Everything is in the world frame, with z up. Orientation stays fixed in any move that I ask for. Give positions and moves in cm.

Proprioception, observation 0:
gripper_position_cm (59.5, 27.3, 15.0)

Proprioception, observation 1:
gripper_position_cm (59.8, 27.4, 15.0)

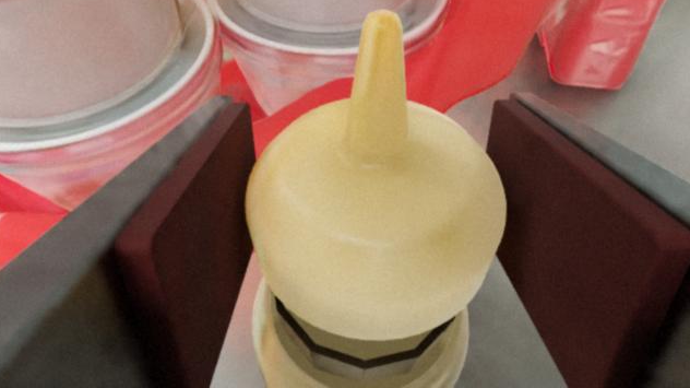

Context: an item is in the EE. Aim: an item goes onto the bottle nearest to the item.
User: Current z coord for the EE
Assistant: 15.0 cm
